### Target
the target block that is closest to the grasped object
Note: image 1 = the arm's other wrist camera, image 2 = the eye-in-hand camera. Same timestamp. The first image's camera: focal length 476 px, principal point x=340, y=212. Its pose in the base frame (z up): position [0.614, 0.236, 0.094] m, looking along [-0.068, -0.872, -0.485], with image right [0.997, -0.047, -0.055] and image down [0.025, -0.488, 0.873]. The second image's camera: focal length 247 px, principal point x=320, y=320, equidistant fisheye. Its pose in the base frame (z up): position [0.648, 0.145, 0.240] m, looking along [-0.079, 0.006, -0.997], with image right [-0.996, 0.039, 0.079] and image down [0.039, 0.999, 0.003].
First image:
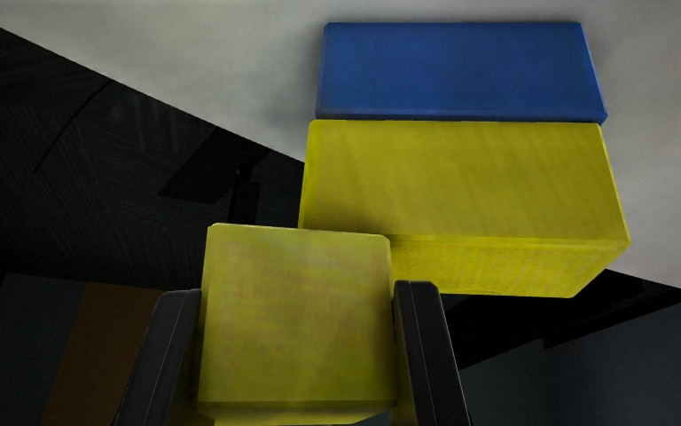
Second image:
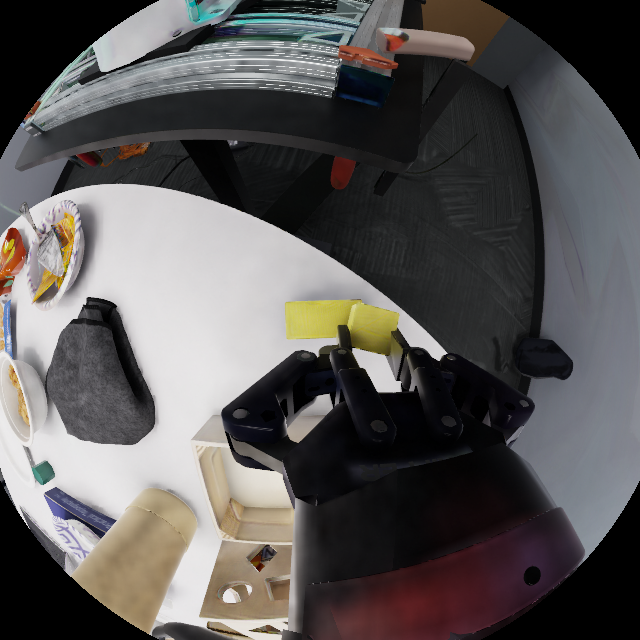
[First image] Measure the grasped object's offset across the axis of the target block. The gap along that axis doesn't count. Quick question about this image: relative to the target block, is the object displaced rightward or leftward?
It's displaced leftward.
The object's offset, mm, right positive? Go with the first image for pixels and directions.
-31.2 mm
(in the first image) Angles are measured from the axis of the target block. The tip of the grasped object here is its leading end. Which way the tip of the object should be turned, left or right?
It should be turned to the right.
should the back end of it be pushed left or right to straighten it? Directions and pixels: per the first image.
left
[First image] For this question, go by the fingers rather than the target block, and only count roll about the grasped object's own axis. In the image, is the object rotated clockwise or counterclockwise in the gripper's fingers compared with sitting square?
clockwise
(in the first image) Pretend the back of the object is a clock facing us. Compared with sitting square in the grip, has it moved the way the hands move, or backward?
It has moved the way the hands move, 11.9°.
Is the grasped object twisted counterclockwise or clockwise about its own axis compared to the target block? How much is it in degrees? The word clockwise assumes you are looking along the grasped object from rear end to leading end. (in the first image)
Clockwise, 16.3 degrees
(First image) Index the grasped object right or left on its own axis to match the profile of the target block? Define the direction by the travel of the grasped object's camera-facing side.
Left
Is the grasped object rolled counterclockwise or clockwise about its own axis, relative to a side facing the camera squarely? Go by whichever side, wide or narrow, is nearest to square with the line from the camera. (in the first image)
Clockwise
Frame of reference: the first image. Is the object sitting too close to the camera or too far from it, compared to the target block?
Too close
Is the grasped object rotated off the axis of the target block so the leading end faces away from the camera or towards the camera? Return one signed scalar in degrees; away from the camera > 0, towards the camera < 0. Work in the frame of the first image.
-1.0
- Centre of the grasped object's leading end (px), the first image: x=290, y=261
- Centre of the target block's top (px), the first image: x=450, y=270
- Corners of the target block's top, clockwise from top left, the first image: x=295, y=234, x=638, y=244, x=574, y=299, x=311, y=290
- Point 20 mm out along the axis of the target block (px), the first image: x=456, y=372
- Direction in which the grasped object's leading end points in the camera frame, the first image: [-0.04, -0.88, 0.47]
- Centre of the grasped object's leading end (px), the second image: x=366, y=328
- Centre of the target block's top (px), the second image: x=324, y=319
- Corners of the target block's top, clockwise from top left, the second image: x=284, y=301, x=362, y=298, x=364, y=336, x=285, y=340
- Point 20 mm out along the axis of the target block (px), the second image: x=327, y=319
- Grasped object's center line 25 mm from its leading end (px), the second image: x=373, y=329
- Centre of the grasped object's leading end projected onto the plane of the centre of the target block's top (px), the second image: x=365, y=328
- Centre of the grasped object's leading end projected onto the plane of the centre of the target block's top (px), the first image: x=292, y=248
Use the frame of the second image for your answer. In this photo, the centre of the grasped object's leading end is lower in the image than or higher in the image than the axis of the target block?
Lower
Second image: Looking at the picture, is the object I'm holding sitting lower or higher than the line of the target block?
lower
